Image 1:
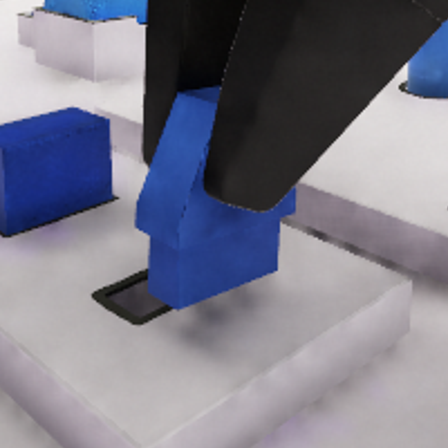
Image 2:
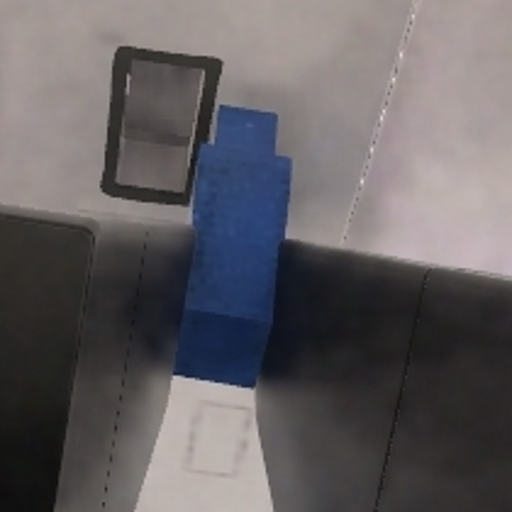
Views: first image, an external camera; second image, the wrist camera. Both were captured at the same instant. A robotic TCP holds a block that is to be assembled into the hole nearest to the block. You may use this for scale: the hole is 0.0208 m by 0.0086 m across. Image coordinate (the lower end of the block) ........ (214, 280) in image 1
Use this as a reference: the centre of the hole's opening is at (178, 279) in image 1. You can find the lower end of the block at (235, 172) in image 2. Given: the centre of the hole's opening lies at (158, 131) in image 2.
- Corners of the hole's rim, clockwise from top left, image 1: (102, 294), (211, 245), (248, 264), (138, 318)
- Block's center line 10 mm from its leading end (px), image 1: (218, 211)
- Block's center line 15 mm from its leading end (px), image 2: (227, 267)
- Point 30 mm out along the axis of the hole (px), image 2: (127, 344)
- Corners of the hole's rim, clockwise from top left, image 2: (129, 58), (206, 69), (184, 198), (113, 188)
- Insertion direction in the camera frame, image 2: [0.08, -0.64, 0.76]
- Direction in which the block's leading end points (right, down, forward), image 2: [0.08, -0.58, 0.81]
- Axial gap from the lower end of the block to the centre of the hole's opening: 3.8 mm
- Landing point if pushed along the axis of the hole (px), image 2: (236, 149)
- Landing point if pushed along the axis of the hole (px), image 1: (215, 306)

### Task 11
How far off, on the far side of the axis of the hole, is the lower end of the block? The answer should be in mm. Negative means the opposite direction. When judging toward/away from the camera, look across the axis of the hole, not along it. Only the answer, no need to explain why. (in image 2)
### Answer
+1.5

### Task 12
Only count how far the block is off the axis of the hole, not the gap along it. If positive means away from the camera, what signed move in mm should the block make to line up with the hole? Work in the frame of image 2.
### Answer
-1.5 mm

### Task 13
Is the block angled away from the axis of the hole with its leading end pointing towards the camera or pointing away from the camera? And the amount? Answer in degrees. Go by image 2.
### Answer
5° away

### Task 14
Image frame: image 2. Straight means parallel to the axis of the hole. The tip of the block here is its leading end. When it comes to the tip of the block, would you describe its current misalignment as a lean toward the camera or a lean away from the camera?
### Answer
Away

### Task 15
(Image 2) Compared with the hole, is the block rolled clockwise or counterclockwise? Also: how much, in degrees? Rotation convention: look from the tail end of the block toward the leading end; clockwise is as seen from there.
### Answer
1° clockwise

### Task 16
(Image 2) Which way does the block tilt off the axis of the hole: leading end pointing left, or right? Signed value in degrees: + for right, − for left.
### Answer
0

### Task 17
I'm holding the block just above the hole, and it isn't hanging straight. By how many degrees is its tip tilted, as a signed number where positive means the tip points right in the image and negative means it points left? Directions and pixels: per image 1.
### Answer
-3°

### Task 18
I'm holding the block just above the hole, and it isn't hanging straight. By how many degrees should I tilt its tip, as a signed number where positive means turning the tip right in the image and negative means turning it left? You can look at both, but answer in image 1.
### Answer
3°
